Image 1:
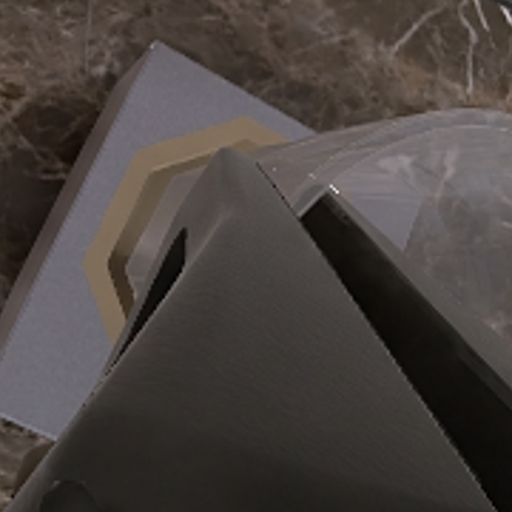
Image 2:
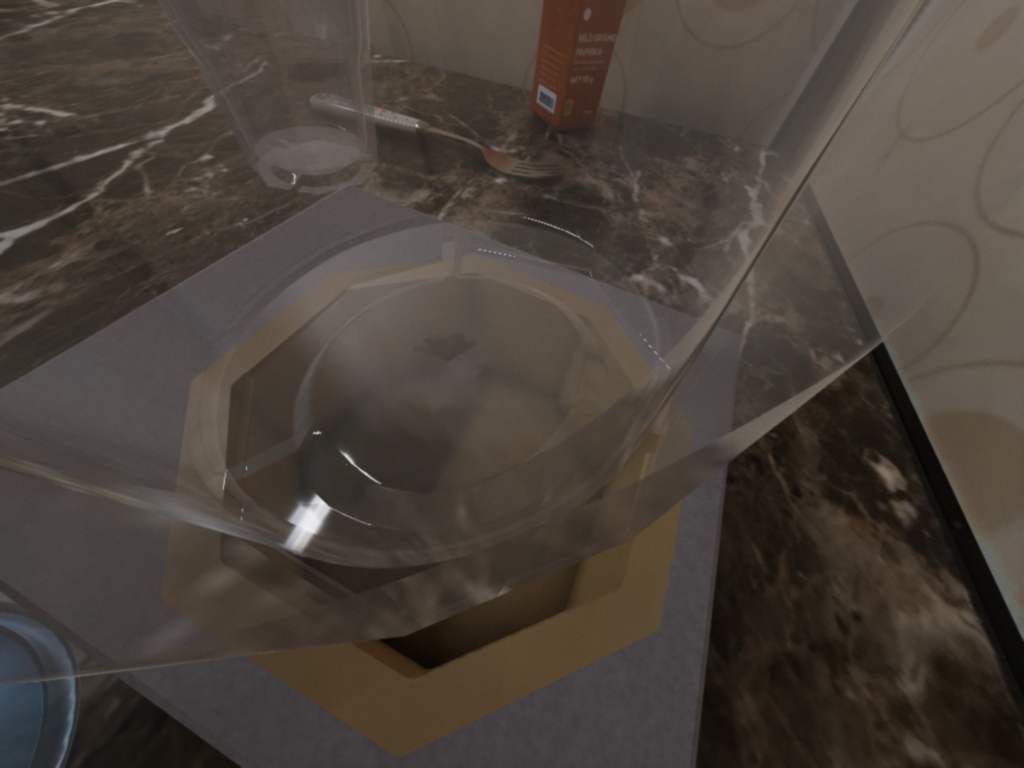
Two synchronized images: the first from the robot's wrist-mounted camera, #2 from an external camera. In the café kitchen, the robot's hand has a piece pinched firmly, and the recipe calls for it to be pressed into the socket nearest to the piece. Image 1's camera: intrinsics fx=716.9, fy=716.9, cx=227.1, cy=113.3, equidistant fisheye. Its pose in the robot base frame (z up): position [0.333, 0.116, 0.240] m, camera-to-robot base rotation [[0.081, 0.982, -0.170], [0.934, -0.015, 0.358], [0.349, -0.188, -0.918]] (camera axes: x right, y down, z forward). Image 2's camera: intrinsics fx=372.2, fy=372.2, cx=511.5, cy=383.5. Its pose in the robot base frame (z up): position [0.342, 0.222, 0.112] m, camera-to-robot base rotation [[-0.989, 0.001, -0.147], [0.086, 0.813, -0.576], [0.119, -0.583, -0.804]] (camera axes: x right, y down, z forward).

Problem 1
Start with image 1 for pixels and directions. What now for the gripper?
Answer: Swing the piece's back end 11 deg up in the image, pivoting on its leading end. Then push it straight in.
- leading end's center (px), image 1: x=251, y=273
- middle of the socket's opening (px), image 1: x=240, y=270
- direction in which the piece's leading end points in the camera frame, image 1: [-0.31, 0.00, 0.95]
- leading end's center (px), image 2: x=451, y=374
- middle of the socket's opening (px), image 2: x=454, y=407
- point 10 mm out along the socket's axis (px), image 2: x=454, y=372
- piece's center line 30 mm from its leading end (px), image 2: x=386, y=165
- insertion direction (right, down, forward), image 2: [-0.12, 0.58, 0.80]
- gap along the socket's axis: 8.8 mm
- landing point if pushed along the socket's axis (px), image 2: x=452, y=405
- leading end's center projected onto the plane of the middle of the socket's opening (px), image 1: x=238, y=272

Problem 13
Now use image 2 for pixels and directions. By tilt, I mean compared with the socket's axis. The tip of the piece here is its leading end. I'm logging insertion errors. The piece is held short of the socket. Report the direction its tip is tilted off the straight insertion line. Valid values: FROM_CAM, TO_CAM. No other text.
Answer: TO_CAM

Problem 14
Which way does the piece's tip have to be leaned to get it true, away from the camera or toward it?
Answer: Away
